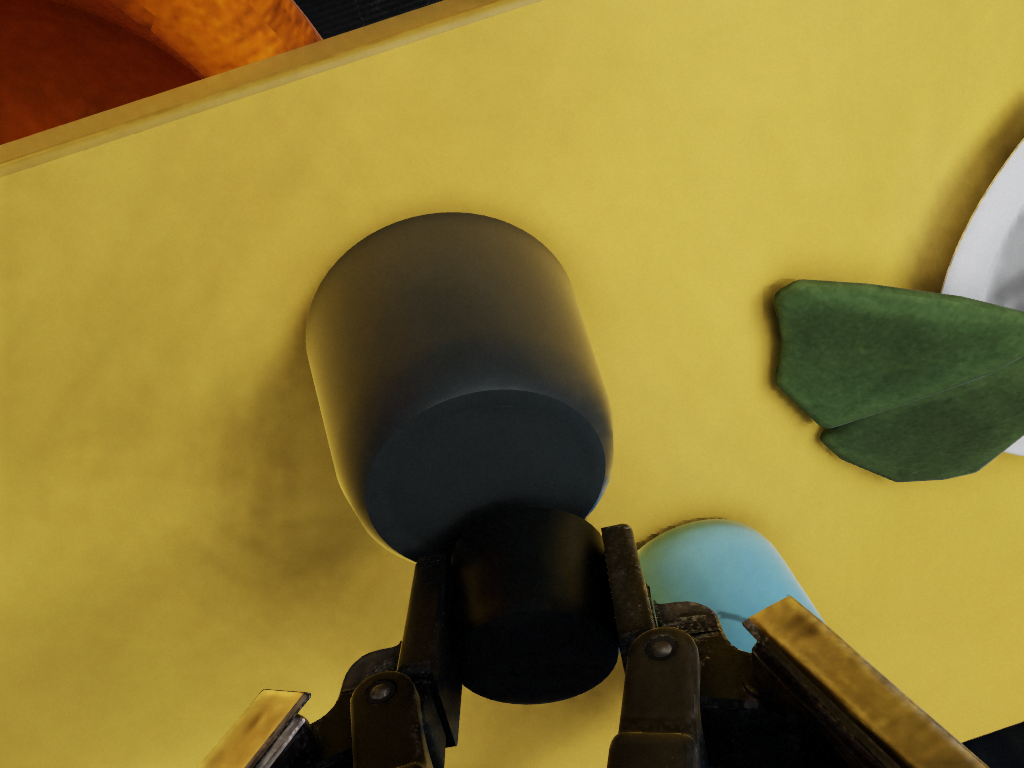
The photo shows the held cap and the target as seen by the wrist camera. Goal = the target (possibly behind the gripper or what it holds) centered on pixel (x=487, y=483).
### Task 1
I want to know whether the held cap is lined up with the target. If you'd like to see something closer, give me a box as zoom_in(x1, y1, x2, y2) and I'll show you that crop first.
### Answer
zoom_in(240, 220, 750, 730)
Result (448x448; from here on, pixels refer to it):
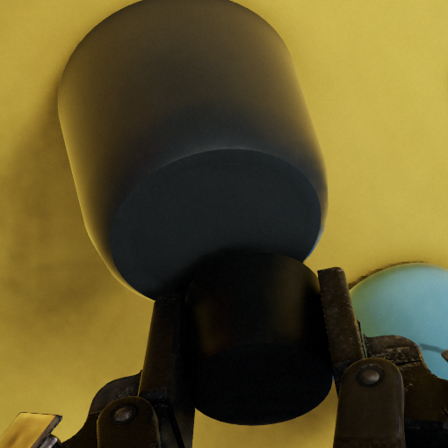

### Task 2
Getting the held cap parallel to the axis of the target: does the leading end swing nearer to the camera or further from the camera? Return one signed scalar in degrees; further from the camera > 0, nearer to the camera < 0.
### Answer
+3

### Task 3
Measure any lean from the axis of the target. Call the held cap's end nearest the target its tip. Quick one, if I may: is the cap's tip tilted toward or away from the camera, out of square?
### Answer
Toward

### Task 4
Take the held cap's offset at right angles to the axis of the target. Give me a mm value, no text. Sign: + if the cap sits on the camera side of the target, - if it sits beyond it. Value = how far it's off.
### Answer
-21.6

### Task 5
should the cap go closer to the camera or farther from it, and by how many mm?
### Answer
closer to the camera, 21.6 mm

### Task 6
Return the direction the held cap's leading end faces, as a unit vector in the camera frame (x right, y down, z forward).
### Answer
[-0.05, -0.62, 0.78]

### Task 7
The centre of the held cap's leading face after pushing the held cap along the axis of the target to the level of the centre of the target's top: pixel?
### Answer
x=249, y=282

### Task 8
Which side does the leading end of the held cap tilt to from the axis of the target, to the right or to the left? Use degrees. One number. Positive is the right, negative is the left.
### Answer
+9

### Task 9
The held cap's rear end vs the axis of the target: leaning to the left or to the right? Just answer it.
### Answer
Left

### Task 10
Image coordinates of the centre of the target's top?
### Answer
x=217, y=231

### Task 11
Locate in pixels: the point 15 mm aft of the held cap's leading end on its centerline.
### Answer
x=257, y=345

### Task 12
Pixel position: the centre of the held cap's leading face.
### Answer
x=253, y=298

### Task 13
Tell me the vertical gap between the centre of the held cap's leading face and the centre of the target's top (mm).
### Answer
6.3 mm

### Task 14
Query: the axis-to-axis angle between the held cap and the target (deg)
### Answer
9°
